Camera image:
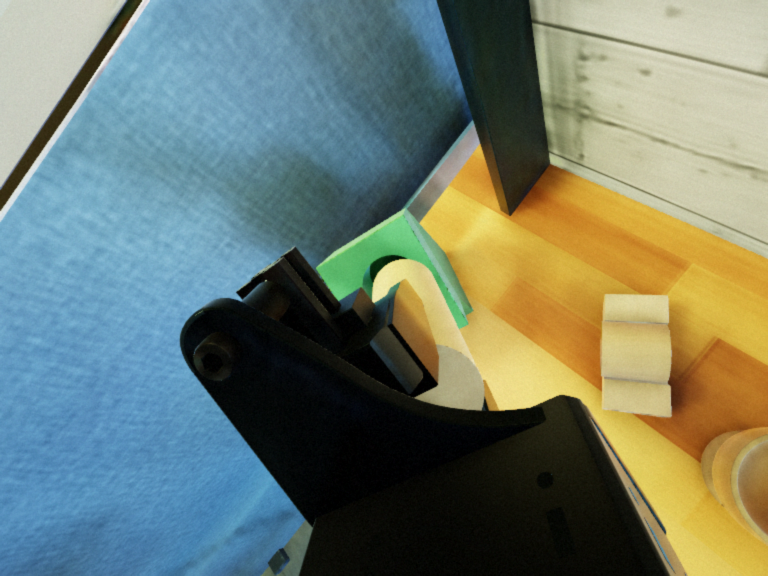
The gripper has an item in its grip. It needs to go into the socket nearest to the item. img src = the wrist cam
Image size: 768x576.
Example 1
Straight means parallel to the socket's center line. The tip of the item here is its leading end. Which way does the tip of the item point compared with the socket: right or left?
Left

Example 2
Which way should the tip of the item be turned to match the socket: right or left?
Right

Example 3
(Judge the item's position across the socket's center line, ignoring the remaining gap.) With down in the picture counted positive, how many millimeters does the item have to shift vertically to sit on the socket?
0.9 mm

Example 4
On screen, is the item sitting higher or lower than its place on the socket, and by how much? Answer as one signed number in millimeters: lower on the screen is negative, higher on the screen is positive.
+0.9 mm

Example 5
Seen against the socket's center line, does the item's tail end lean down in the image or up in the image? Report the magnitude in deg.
2° down

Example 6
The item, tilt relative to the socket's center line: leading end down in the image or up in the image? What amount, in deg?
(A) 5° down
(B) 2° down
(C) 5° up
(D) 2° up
D

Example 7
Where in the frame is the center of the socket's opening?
[393, 285]

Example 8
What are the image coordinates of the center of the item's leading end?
[404, 290]

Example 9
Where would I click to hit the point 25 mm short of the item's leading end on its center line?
[408, 308]

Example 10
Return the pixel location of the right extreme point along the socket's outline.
[424, 286]

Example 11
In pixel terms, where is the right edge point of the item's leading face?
[436, 290]

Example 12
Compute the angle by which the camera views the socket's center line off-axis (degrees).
15

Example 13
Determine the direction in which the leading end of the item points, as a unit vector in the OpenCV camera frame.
[-0.01, -0.29, 0.96]

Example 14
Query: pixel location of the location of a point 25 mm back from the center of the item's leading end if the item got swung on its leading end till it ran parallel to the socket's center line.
[402, 306]

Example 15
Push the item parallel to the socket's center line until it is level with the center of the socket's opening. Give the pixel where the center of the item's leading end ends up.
[405, 283]

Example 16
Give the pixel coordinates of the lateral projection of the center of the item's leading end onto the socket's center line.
[391, 291]
